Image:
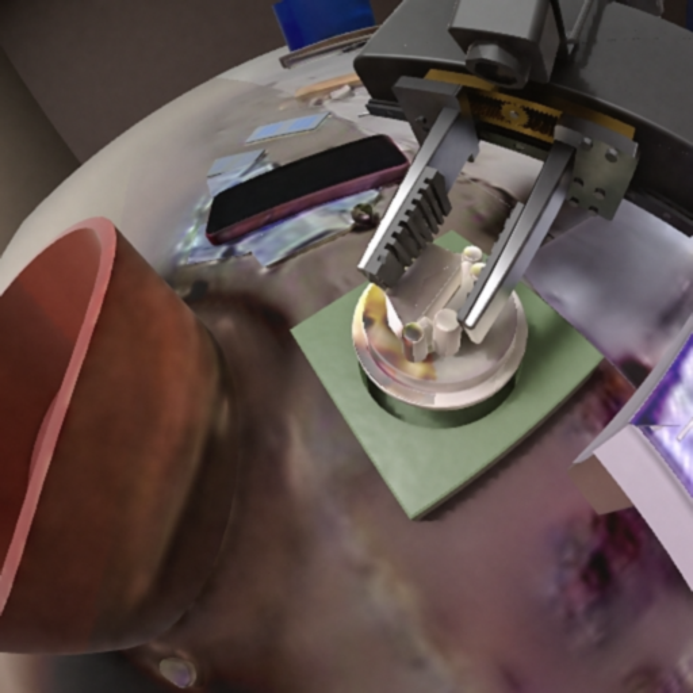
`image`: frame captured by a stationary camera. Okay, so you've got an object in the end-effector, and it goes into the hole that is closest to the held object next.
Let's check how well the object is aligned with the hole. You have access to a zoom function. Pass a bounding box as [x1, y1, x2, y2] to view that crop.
[270, 170, 590, 490]
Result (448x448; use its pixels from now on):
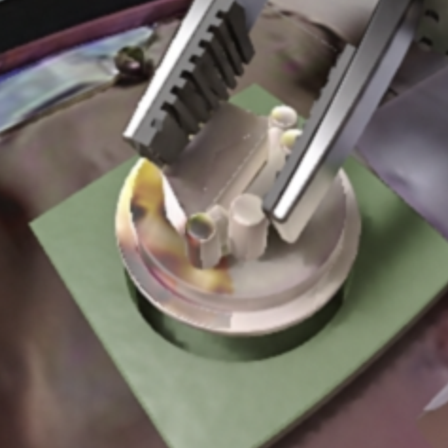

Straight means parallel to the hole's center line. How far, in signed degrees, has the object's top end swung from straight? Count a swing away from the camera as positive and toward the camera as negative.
-4°

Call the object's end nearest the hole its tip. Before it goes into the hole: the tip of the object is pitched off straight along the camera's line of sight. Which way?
Away from the lens

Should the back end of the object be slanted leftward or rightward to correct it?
It should be slanted leftward.

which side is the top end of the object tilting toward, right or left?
right

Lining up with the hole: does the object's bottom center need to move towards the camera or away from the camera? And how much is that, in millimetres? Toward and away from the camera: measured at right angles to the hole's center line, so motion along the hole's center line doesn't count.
1 mm towards
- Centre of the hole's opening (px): [238, 248]
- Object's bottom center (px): [238, 218]
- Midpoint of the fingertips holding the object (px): [212, 188]
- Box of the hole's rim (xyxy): [123, 159, 354, 362]
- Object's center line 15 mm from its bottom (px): [238, 188]
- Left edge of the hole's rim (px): [124, 255]
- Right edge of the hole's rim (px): [352, 241]
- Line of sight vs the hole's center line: 31°
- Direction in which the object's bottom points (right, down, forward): [0.22, 0.45, 0.86]
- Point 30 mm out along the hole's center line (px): [233, 186]
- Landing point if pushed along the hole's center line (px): [240, 245]
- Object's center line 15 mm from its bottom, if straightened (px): [235, 184]
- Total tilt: 5°
